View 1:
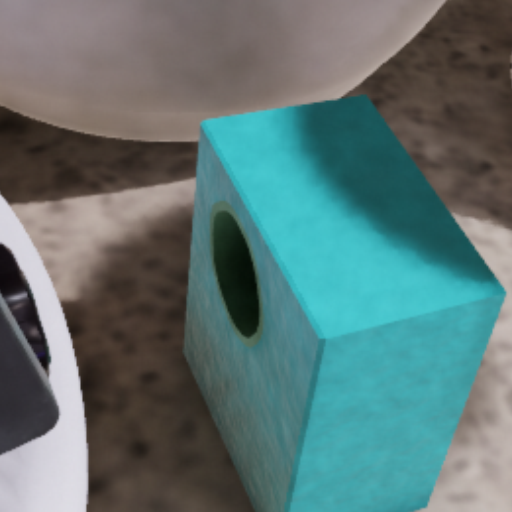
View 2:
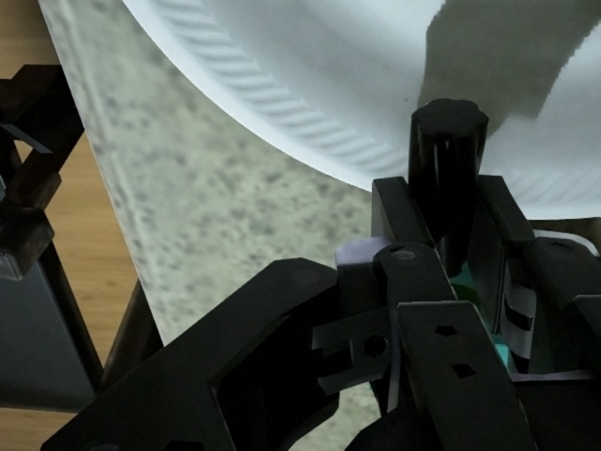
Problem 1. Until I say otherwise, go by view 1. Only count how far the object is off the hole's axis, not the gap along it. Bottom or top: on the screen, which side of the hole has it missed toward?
top
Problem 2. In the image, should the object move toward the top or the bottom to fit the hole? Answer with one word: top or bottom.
bottom
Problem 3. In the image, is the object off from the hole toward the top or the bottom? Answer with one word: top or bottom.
top
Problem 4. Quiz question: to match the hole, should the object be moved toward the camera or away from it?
Away from it
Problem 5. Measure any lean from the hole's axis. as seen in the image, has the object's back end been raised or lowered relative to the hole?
it's been lowered.
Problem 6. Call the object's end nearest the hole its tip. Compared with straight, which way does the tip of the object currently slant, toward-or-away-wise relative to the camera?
Toward the camera
